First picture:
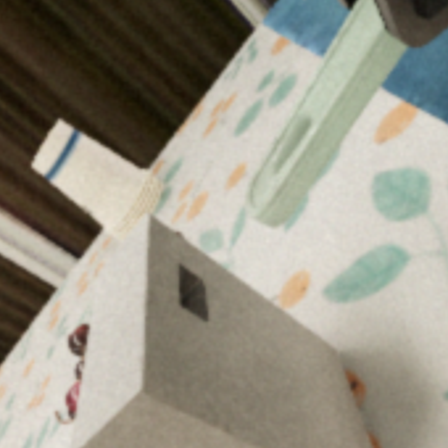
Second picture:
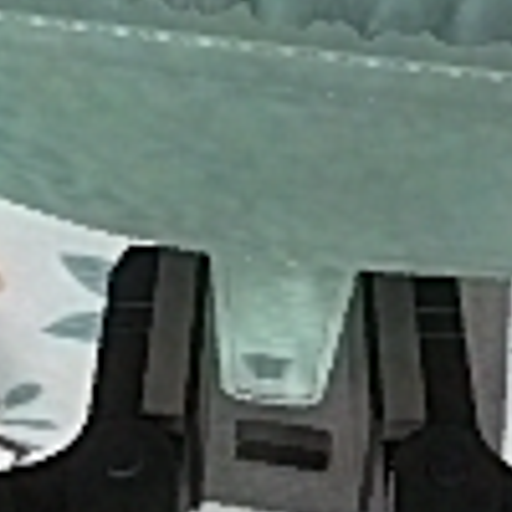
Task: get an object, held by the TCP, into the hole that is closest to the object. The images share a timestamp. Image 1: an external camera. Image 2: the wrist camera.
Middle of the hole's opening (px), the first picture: (193, 292)
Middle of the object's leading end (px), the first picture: (257, 215)
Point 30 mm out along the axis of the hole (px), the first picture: (266, 217)
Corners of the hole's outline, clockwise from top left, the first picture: (178, 262), (204, 280), (209, 323), (180, 305)
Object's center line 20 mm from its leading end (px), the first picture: (301, 149)
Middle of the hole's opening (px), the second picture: (283, 444)
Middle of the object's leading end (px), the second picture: (272, 384)
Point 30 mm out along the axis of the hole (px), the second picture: (295, 381)
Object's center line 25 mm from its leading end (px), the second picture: (279, 346)
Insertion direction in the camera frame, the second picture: [-0.07, 0.47, 0.88]
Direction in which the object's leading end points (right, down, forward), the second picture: [-0.05, 0.29, 0.95]
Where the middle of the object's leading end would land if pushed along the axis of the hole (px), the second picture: (264, 441)
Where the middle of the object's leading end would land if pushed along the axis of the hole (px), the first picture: (192, 283)
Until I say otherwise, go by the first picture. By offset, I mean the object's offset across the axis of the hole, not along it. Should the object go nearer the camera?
Yes
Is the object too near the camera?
No
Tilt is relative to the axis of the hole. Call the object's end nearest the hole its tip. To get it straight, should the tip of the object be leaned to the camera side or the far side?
Lean it 5° to the camera side.
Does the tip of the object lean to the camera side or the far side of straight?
It leans to the far side, by 5°.
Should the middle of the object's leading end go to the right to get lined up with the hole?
Yes
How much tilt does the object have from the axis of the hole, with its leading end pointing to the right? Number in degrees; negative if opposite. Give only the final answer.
10
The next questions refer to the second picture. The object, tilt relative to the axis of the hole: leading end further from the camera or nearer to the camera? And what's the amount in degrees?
11 degrees further
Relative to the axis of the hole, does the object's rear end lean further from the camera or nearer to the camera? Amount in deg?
11 degrees nearer
